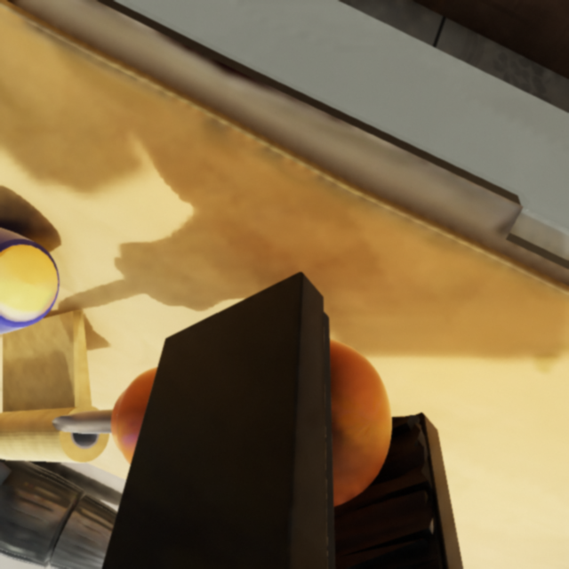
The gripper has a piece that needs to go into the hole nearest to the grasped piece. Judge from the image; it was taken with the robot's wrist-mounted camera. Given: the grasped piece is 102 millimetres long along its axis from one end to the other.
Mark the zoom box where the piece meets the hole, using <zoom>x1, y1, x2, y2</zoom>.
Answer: <zoom>0, 350, 150, 500</zoom>
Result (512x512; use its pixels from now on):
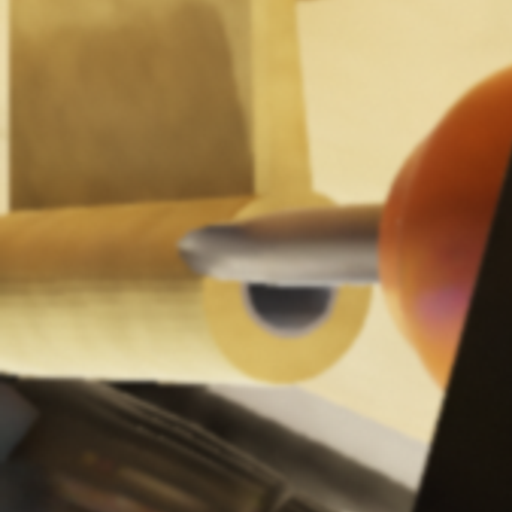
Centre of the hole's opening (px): [290, 285]
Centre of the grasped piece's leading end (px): [181, 247]
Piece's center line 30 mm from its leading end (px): [400, 246]
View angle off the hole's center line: 31°
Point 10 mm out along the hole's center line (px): [359, 284]
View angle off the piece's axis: 28°
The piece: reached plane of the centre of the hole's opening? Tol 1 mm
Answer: Yes
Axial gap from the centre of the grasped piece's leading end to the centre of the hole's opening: 0 mm
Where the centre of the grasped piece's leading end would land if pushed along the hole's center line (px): [180, 247]
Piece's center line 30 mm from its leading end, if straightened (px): [399, 239]
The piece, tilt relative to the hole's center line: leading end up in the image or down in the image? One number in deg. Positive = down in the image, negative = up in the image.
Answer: -1
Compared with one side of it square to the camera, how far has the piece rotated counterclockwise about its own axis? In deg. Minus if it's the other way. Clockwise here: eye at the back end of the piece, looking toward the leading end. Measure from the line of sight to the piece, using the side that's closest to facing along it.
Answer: 8
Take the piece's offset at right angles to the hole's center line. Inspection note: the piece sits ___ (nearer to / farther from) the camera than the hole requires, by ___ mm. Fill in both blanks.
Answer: Nearer to, 10 mm
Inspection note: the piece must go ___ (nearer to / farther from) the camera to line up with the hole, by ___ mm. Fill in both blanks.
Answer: Farther from, 10 mm
